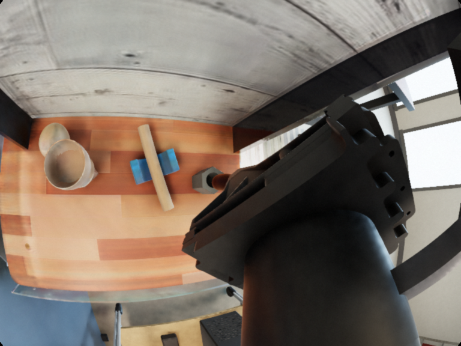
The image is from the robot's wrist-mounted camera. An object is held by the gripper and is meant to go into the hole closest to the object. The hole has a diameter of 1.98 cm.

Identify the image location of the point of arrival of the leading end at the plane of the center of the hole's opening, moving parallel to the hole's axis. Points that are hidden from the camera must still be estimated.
[210, 183]

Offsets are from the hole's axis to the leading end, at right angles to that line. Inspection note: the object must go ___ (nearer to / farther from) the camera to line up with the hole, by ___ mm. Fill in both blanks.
Farther from, 4.9 mm

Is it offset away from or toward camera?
Toward

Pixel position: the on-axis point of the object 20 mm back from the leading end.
[225, 182]

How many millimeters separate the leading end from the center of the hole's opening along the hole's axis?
Can't tell exactly from this far: roughly 8 to 34 mm. A closer look would settle it.

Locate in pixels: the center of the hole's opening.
[213, 180]

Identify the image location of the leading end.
[218, 182]
